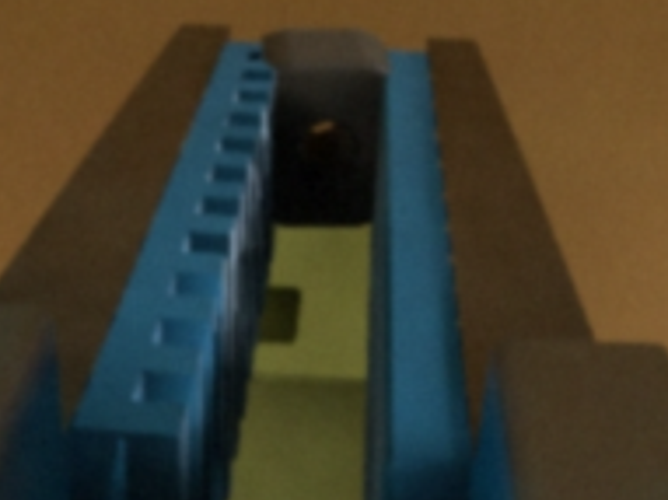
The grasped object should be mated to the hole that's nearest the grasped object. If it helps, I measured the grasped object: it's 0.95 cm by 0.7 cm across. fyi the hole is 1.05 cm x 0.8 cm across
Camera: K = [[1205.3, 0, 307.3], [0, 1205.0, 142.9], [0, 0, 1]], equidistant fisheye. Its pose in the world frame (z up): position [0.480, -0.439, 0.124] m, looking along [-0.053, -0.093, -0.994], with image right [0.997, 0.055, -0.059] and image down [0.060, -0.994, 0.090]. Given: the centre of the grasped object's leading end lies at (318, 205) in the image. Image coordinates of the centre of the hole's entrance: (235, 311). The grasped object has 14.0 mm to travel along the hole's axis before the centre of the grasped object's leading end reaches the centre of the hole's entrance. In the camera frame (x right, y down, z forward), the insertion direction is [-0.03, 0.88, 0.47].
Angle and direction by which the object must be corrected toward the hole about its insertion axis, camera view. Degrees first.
8.4° clockwise
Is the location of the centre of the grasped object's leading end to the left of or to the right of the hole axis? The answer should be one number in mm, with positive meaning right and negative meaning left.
6.2
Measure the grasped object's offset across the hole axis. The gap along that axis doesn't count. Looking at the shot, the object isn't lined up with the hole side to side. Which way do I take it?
Left
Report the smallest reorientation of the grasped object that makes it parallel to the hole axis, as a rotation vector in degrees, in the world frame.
[2, 0, 0]
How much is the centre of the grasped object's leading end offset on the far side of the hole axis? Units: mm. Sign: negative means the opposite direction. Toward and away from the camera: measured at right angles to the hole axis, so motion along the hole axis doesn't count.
-6.2
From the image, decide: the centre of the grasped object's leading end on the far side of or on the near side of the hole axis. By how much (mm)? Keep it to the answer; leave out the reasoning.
Near side, 6.2 mm
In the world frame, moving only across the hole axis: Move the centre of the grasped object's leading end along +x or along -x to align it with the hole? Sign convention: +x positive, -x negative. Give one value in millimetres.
-6.7
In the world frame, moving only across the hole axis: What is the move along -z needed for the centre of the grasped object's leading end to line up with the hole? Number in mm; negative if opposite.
5.1
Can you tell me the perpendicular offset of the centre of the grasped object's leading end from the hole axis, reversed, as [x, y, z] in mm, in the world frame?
[-6.7, 2.2, -5.1]
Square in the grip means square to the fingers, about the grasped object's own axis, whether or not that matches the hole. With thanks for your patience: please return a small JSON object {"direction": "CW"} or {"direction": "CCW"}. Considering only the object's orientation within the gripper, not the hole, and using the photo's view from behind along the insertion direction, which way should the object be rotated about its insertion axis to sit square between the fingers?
{"direction": "CW"}
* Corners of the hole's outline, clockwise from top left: (180, 279), (302, 288), (295, 345), (164, 335)
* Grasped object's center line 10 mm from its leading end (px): (324, 78)
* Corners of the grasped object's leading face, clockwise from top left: (253, 183), (374, 183), (387, 229), (257, 230)
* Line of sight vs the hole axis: 53.9 deg
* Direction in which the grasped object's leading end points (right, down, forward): [-0.04, 0.90, 0.44]
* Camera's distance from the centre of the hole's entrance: 10.0 cm
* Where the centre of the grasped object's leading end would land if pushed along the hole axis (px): (312, 358)
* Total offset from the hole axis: 8.8 mm
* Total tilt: 2.2 deg
